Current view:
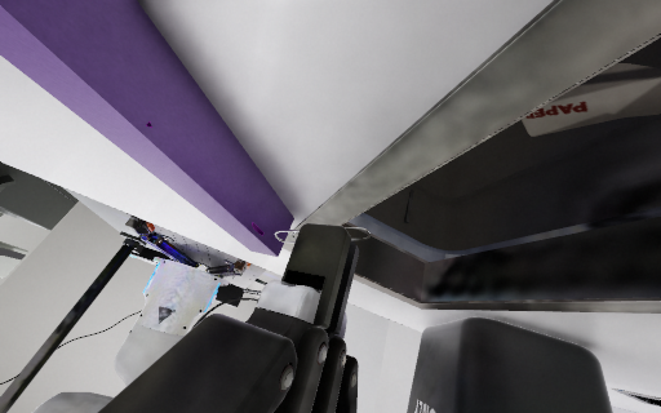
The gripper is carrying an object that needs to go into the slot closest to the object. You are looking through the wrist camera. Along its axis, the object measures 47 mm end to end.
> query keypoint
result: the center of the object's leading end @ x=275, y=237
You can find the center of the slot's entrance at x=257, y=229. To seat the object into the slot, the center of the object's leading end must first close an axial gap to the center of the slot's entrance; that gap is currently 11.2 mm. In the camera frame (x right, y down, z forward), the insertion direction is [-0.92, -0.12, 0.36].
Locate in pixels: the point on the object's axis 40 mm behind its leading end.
x=354, y=235
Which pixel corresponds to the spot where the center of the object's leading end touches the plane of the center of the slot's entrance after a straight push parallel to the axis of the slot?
x=257, y=233
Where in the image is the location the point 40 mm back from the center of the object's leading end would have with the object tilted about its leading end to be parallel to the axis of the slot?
x=354, y=252
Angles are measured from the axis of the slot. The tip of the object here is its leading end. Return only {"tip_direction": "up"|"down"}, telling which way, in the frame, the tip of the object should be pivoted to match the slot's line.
{"tip_direction": "up"}
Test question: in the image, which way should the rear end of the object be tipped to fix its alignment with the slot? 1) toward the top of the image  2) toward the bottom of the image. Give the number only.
2
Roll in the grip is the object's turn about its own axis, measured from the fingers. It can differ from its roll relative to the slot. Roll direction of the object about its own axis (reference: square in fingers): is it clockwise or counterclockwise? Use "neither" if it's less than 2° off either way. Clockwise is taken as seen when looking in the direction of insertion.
Clockwise
